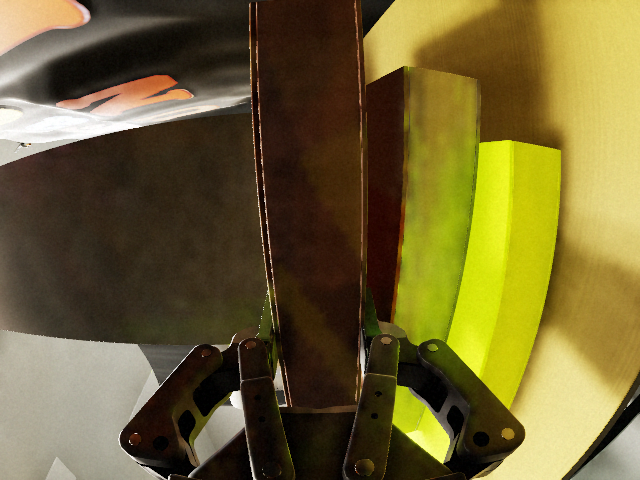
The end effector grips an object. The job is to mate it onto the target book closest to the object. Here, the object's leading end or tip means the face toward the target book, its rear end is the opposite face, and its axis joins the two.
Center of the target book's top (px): (351, 257)
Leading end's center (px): (339, 255)
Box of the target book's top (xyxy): [330, 64, 404, 442]
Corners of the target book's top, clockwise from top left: (330, 104), (404, 64), (369, 442), (331, 321)
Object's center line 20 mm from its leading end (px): (311, 256)
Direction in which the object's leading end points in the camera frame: [1.00, -0.06, 0.06]
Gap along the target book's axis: 11.8 mm
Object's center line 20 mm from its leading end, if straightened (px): (311, 257)
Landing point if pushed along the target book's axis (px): (355, 253)

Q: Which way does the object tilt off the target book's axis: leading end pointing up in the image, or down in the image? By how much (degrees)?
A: 0°

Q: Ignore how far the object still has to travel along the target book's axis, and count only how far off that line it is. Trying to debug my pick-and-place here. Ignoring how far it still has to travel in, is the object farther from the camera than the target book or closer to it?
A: Closer

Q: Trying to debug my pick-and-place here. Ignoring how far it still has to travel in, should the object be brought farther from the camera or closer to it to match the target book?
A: Farther

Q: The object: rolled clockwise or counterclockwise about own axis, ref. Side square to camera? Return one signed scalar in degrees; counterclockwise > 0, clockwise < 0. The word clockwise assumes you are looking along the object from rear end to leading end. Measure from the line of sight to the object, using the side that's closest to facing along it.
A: -23

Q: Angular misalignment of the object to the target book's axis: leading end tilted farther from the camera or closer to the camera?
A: Closer

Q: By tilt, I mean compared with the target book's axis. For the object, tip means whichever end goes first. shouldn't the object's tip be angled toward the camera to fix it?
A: no
